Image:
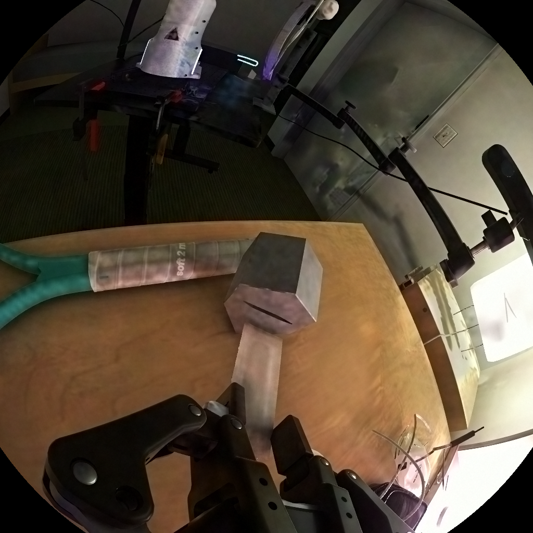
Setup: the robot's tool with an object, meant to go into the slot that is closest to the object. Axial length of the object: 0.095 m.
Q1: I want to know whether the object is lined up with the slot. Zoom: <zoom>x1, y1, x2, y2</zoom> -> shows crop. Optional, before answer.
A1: <zoom>150, 270, 330, 450</zoom>
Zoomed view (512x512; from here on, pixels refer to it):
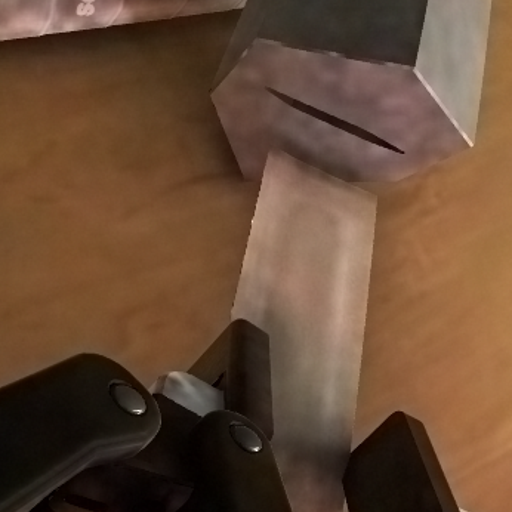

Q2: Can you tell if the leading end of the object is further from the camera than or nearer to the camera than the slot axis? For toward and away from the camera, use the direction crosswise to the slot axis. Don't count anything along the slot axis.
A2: further

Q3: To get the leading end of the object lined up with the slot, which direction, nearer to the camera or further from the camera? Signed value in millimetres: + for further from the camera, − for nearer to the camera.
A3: -26.2

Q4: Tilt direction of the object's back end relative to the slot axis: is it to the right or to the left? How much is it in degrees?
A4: right, 5.3°

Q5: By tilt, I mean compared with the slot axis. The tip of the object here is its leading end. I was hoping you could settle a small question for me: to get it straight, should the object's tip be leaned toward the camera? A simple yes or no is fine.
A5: Yes

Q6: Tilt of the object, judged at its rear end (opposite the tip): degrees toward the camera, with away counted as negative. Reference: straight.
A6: 12.3°
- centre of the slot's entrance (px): (336, 122)
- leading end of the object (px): (325, 172)
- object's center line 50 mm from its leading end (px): (297, 341)
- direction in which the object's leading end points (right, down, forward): [0.12, -0.62, 0.78]
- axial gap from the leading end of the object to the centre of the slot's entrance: 2.5 mm
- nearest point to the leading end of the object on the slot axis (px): (334, 131)
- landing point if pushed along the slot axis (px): (327, 163)
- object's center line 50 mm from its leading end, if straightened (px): (275, 345)
